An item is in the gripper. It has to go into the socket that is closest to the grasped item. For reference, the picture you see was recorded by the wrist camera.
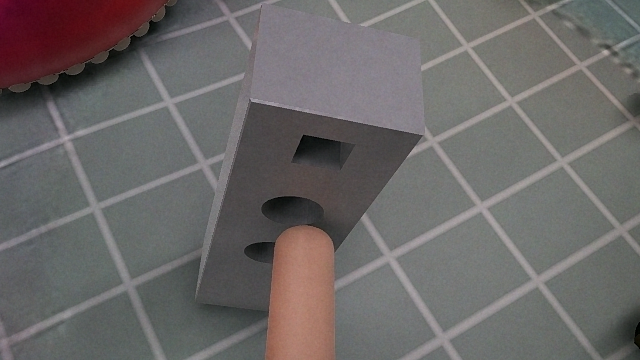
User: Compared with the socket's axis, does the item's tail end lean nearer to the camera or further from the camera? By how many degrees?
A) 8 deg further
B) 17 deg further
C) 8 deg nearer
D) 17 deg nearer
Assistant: D
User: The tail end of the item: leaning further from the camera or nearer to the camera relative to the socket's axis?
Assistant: nearer
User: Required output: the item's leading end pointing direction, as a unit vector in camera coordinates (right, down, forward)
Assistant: [0.01, -0.67, 0.74]
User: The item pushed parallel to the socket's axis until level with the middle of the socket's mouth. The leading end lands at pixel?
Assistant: (305, 225)
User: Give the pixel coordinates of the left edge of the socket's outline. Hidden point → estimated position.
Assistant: (261, 209)
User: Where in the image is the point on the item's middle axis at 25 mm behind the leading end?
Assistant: (301, 318)
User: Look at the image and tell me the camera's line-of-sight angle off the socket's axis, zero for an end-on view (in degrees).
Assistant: 63 deg
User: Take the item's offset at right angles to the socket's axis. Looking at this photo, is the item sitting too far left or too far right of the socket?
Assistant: It's sitting too far right.
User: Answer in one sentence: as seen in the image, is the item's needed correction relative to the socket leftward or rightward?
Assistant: Its needed correction is leftward.
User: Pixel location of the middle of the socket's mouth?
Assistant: (292, 211)
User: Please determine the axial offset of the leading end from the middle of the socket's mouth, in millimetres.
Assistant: 4 mm
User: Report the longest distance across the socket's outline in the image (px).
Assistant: 63 px
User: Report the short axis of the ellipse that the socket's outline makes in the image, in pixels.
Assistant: 29 px
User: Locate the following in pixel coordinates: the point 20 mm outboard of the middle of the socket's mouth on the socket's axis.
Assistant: (287, 284)
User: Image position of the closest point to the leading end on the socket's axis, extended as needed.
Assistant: (291, 225)
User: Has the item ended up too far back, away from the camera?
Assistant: Yes
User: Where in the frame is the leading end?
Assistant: (304, 239)
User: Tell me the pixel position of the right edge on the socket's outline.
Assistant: (324, 213)
